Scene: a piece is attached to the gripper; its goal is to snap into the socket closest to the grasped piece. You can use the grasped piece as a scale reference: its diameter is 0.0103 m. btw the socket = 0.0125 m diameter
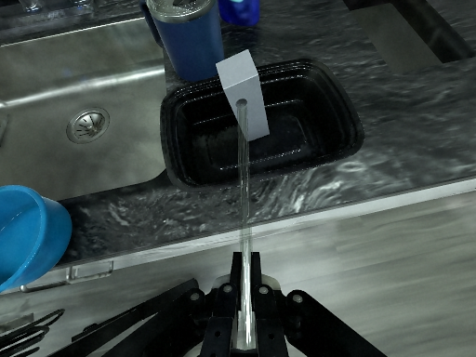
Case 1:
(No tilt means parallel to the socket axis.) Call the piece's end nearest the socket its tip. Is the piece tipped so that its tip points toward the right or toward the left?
Its tip points toward the right.

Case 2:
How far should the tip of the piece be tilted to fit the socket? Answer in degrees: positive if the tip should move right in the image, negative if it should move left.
-14°

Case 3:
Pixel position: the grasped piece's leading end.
(242, 106)

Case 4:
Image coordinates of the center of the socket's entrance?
(241, 103)

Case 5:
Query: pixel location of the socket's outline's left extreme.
(235, 105)

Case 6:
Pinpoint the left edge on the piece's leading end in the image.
(237, 107)

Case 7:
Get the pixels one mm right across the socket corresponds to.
1.0

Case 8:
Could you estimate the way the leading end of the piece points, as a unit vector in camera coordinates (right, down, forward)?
[-0.02, -0.96, 0.29]

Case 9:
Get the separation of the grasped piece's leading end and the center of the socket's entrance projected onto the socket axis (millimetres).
4

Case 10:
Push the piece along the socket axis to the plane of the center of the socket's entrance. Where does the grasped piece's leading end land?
(241, 103)
